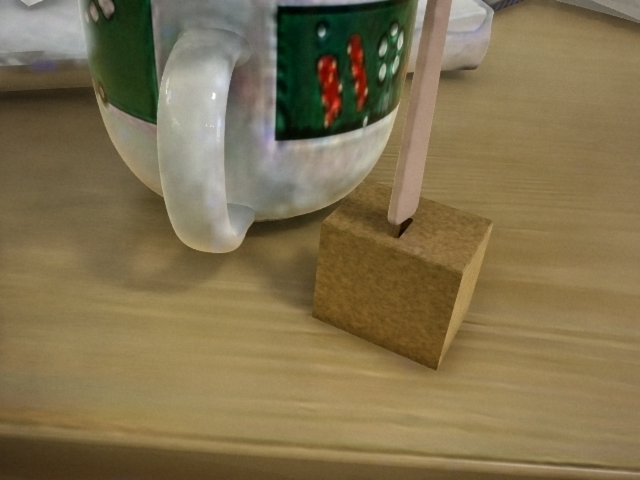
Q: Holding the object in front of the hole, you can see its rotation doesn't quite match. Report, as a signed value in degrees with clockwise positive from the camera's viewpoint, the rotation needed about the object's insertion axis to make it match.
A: -12 degrees
